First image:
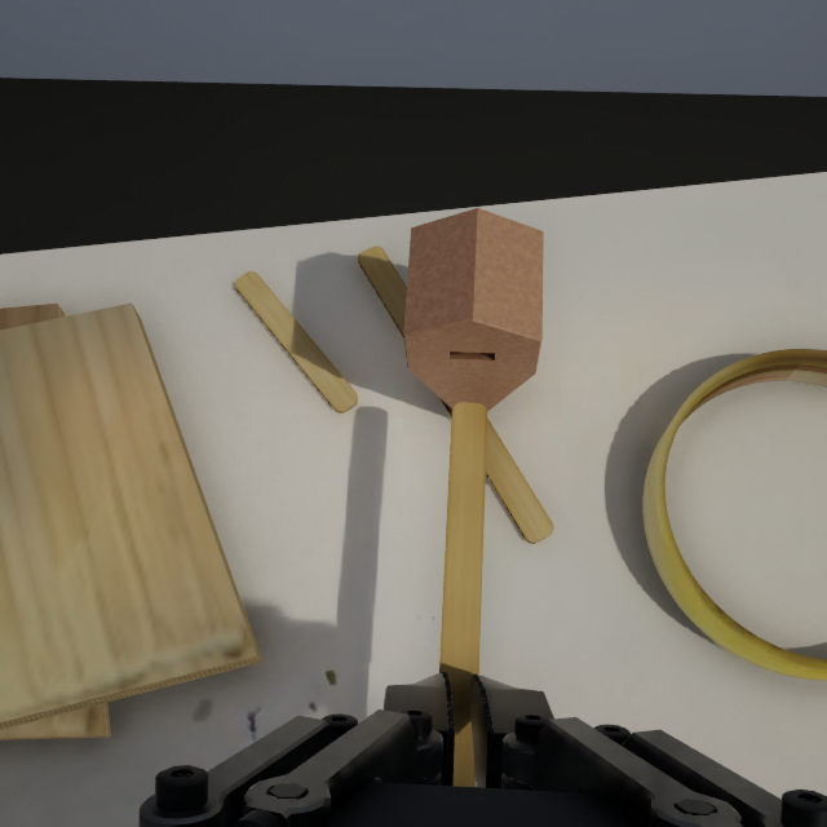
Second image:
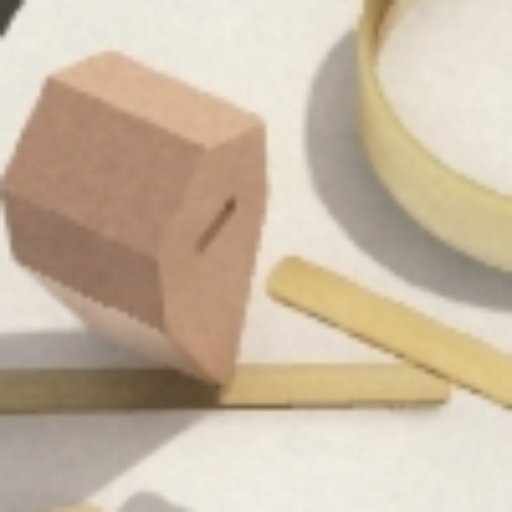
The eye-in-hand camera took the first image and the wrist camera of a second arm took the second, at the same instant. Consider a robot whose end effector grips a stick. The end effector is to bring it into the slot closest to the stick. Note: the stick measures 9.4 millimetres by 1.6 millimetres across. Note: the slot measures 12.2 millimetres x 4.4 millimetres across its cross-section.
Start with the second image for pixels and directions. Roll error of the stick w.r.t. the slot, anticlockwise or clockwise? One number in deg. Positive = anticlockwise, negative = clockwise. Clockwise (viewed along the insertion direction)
-2
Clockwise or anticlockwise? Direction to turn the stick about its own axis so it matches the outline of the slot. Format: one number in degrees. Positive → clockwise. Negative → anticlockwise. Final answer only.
-2
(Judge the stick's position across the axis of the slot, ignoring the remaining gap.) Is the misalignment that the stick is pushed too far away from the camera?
Yes
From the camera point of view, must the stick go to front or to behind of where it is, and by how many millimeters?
To front, 4.4 mm
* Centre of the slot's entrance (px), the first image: (472, 356)
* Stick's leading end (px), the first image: (470, 403)
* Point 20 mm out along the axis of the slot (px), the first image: (469, 426)
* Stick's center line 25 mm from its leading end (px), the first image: (466, 494)
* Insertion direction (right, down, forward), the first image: [0.06, -0.93, 0.37]
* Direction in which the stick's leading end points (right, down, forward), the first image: [0.06, -0.93, 0.37]
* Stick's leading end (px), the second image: (272, 271)
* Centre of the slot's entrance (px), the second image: (215, 226)
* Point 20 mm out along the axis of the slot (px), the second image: (313, 272)
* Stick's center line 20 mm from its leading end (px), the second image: (371, 318)
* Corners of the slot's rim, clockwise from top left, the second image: (233, 194), (234, 210), (198, 258), (196, 242)
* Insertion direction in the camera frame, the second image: [-0.85, -0.45, 0.27]
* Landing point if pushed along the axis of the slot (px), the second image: (217, 246)
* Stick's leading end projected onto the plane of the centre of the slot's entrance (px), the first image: (471, 364)
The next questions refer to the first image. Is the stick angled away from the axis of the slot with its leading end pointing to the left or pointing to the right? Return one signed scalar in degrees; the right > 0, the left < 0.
0
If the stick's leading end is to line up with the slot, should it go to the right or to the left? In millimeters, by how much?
0.0 mm
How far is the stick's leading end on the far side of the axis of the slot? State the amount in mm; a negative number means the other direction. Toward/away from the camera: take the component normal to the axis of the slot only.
5.3
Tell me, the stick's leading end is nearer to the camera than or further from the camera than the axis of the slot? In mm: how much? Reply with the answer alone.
Further, 5.3 mm
